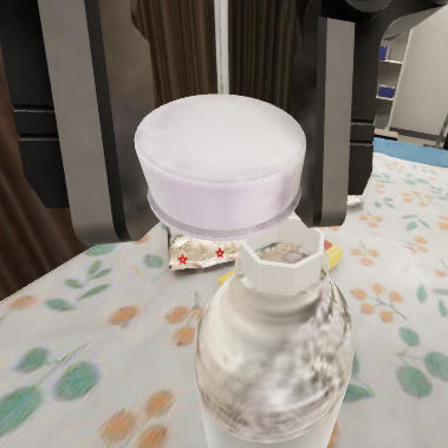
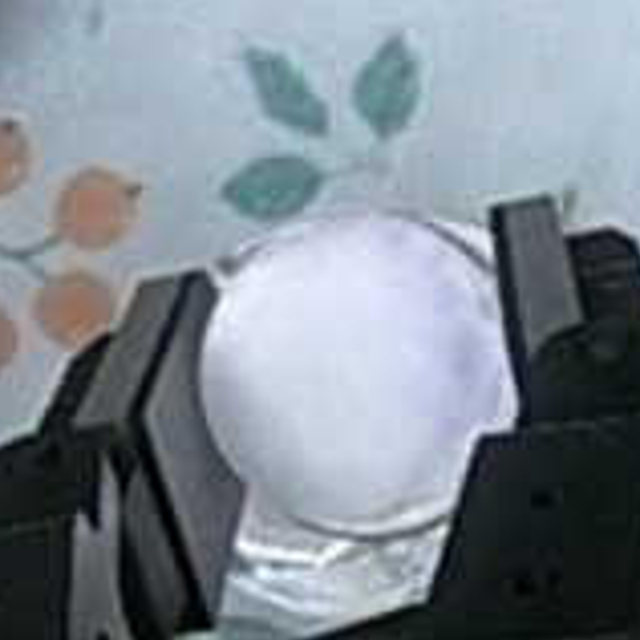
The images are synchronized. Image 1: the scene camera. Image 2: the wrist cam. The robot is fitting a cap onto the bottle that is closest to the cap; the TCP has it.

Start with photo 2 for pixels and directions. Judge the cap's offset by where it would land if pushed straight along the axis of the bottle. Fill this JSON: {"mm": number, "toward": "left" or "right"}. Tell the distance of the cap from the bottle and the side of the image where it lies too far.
{"mm": 12.4, "toward": "right"}

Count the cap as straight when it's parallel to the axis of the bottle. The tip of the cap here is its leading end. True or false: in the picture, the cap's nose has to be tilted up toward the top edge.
True

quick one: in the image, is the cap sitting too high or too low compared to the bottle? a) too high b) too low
a

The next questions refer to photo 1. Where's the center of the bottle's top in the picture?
(284, 237)

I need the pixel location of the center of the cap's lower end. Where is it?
(230, 183)

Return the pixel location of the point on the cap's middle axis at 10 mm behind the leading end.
(228, 145)

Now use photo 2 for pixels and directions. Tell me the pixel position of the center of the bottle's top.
(294, 461)

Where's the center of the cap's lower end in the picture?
(376, 389)

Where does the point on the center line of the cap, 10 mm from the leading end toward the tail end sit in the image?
(358, 372)

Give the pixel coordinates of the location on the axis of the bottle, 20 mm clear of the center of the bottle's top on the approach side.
(262, 490)

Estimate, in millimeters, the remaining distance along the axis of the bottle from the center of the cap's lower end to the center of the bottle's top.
23.2 mm

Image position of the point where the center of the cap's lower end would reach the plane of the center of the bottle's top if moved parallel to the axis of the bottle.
(399, 367)

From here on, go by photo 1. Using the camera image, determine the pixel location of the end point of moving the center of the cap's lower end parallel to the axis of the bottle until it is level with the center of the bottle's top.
(234, 261)

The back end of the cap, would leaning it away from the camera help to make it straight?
Yes

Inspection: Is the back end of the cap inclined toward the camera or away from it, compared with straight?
The back end is inclined 16° toward the camera.
